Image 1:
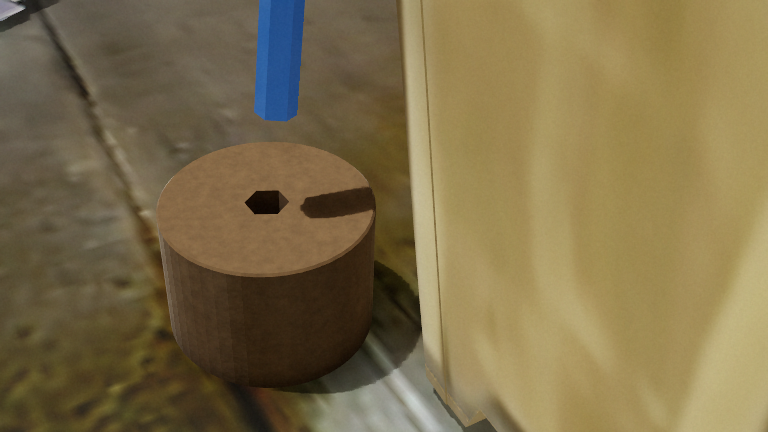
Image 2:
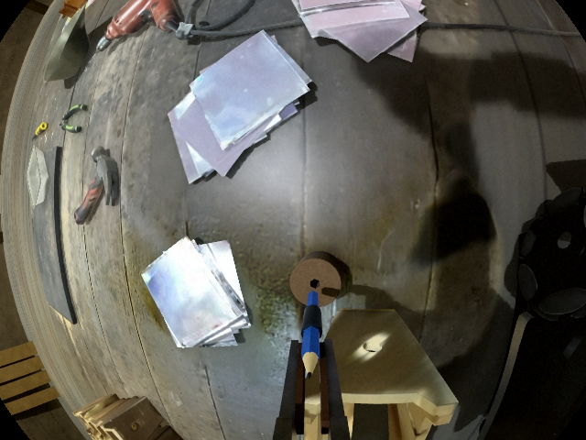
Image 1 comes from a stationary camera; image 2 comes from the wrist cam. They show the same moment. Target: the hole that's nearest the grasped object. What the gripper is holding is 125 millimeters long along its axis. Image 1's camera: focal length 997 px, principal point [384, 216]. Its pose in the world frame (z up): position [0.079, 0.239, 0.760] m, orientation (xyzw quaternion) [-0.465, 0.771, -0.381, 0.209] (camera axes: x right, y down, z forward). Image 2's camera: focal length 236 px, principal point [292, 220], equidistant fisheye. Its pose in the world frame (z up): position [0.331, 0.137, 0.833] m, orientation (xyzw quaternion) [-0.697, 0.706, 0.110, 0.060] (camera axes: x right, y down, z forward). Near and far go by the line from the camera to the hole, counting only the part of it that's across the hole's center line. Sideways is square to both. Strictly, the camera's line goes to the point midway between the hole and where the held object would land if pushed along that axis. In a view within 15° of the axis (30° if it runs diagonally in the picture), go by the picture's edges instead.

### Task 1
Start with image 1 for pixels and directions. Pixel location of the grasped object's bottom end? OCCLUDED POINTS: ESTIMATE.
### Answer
[275, 113]
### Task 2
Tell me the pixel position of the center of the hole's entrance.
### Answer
[266, 202]
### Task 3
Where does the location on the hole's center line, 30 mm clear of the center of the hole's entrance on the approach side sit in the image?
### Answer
[261, 92]
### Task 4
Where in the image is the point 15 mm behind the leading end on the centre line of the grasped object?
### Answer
[279, 48]
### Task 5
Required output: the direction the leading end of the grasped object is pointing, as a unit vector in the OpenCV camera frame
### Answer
[-0.10, 0.88, 0.47]
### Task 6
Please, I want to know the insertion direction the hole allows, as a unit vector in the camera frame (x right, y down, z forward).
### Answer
[-0.03, 0.78, 0.62]
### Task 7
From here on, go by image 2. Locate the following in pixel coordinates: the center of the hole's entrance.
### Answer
[314, 283]
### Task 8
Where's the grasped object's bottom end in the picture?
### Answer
[313, 295]
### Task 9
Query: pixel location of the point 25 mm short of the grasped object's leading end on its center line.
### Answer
[312, 303]
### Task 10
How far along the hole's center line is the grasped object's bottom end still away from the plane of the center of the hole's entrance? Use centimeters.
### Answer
2.53 cm
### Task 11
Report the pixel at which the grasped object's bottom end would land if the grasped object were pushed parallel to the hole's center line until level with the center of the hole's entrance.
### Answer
[317, 285]
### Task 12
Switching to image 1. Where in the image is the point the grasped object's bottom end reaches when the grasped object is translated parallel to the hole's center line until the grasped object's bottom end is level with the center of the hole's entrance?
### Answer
[279, 204]
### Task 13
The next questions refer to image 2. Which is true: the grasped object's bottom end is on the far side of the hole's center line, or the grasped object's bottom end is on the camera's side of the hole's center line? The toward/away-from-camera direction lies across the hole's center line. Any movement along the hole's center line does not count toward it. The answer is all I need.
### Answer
far side
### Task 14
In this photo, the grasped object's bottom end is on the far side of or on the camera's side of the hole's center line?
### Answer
far side
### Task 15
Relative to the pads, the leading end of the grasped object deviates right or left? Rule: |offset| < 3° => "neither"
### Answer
neither
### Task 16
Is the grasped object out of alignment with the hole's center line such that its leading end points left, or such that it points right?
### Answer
left
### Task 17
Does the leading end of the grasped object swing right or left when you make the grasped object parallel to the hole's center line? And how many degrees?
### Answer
5° right
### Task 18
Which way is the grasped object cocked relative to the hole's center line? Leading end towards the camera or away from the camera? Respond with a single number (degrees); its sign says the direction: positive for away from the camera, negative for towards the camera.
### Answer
10
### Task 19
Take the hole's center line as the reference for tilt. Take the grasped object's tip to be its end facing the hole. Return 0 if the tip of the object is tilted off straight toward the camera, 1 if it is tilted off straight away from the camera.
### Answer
1
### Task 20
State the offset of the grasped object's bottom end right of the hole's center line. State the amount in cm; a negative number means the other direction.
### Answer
0.29
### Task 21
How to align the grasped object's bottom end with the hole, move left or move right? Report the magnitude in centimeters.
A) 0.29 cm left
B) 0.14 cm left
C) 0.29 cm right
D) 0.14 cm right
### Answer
A
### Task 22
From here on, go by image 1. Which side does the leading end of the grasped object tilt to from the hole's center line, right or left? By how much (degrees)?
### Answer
5° left
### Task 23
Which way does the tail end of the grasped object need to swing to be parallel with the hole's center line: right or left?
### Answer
left
